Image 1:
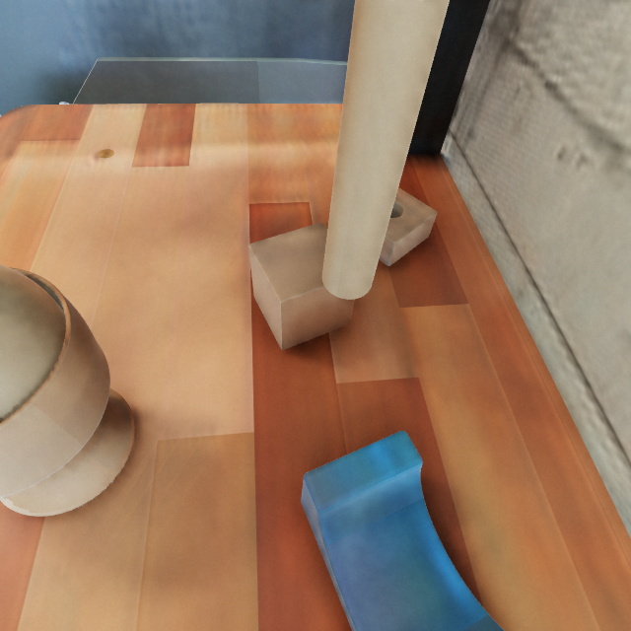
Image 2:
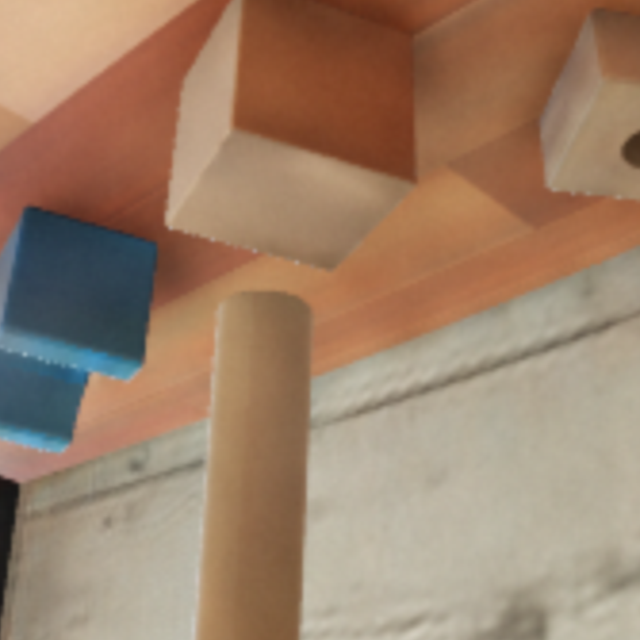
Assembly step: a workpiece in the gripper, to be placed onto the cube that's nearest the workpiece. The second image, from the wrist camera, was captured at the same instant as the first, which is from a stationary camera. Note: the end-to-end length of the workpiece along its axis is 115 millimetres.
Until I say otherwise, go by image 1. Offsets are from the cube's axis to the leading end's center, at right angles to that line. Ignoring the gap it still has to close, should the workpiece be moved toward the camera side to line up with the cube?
No
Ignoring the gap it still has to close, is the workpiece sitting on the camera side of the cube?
Yes
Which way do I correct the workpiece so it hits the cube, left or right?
left
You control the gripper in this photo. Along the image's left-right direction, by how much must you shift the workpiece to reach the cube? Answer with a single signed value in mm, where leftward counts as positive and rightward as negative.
+15 mm
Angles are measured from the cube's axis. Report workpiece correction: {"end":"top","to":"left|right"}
{"end":"top","to":"left"}
